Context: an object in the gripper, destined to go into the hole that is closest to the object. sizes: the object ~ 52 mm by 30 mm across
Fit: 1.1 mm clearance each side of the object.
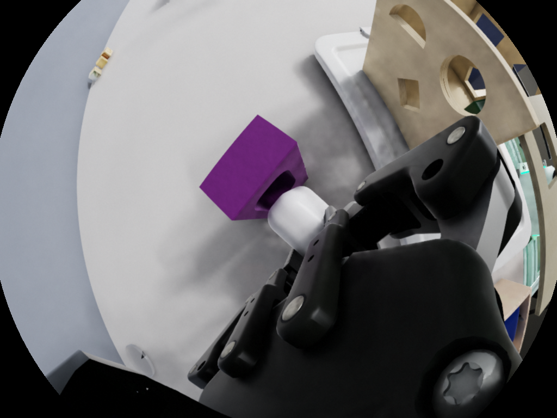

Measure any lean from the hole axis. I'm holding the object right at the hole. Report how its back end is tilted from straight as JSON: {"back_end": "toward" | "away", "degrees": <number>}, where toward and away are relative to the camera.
{"back_end": "away", "degrees": 5}
